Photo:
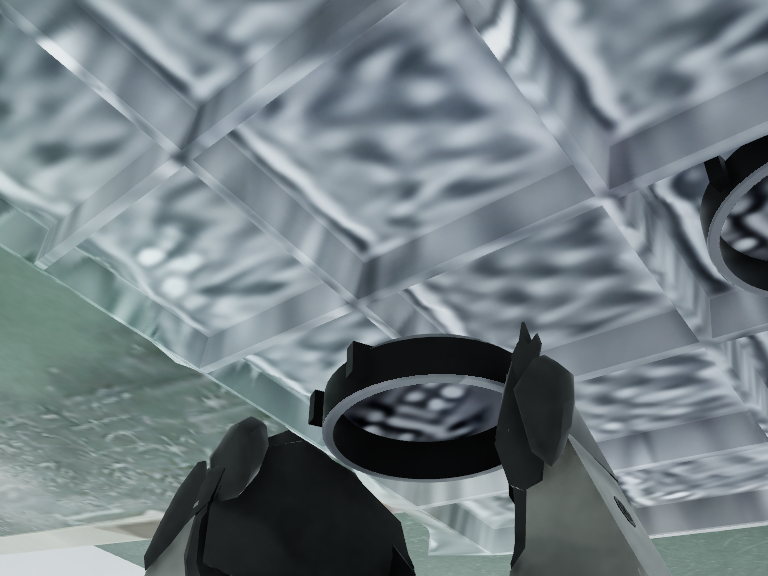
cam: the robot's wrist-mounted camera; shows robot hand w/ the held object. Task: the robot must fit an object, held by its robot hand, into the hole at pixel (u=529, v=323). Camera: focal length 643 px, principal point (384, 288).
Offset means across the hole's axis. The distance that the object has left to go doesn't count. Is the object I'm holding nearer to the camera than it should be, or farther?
It's nearer than it should be.
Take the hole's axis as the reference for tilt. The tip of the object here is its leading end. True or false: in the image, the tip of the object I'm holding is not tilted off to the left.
False
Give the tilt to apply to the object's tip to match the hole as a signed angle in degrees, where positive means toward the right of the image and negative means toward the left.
+8°
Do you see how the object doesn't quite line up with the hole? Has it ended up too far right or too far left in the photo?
It's ended up too far left.
